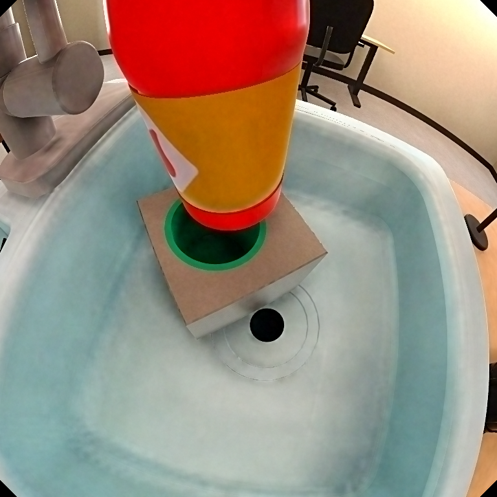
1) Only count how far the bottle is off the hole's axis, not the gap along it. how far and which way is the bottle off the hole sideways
5 mm right

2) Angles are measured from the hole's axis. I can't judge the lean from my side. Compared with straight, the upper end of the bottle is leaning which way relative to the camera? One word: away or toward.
toward

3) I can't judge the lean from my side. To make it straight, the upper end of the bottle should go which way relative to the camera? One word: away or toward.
away

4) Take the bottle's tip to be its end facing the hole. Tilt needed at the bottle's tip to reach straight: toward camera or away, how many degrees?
Toward, 9°

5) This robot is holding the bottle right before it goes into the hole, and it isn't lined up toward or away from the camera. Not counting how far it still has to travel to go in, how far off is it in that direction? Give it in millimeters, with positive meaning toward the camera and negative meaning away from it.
-5 mm

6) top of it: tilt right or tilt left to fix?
right

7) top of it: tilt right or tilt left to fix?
right

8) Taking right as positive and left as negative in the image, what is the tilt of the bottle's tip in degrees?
8°
